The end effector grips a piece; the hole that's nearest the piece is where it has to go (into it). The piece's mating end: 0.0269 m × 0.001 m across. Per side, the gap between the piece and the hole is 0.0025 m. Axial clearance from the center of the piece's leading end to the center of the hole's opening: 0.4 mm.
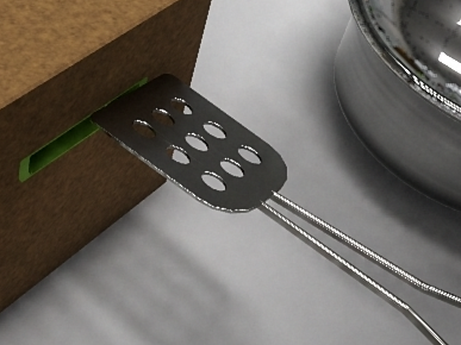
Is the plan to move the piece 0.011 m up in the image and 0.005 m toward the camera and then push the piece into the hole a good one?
Not yet. That move goes the wrong way. Roll the piece 8.0° counterclockwise, as seen from its rear end. Shift the piece 0.011 m down in the image and 0.005 m toward the camera. Then guide it straight in.
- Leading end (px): [128, 93]
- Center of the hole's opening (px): [86, 127]
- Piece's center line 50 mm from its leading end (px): [326, 236]
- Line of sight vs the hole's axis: 64.7°
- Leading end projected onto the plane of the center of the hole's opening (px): [126, 92]
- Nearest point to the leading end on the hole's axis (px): [87, 128]
